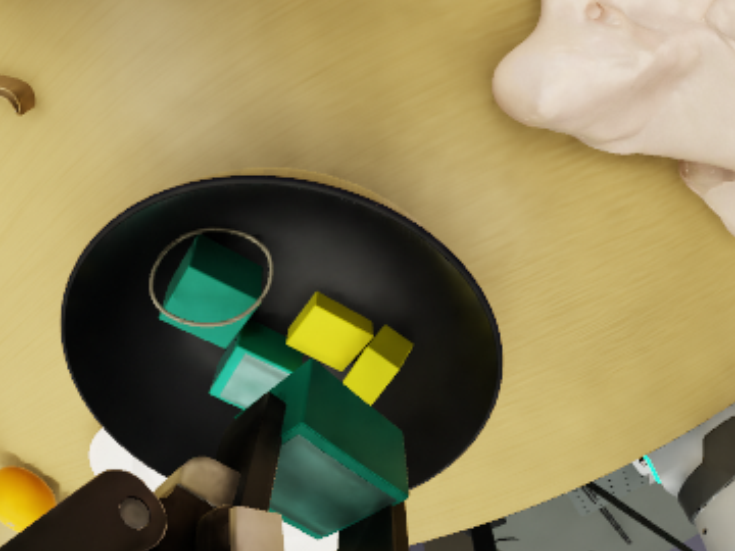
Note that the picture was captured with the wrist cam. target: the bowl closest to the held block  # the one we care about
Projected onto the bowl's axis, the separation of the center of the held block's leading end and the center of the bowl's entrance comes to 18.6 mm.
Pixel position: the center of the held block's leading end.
(318, 425)
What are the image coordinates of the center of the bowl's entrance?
(270, 405)
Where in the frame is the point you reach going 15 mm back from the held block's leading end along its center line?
(314, 461)
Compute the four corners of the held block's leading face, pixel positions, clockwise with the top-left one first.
(233, 416), (312, 355), (403, 431), (323, 478)
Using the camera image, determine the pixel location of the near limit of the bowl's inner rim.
(289, 186)
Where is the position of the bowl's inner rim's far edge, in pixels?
(265, 509)
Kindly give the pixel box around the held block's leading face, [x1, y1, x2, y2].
[233, 355, 403, 478]
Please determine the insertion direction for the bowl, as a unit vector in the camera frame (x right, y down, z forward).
[0.00, -0.53, 0.85]
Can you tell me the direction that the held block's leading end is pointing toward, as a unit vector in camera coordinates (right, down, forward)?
[0.03, -0.45, 0.89]
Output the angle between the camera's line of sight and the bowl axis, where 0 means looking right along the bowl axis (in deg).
49
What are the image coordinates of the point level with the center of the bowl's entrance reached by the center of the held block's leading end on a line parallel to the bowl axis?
(320, 384)
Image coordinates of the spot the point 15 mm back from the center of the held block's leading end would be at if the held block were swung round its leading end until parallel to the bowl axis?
(316, 464)
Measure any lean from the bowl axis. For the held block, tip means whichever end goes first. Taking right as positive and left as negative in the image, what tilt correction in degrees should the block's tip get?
-2°
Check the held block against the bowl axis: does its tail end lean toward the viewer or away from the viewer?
Toward
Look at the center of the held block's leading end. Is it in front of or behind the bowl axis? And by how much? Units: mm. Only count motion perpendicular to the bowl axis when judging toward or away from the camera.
14.7 mm in front
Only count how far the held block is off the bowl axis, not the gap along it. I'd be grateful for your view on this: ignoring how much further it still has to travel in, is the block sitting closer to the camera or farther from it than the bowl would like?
closer
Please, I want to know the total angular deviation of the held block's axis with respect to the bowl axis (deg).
6
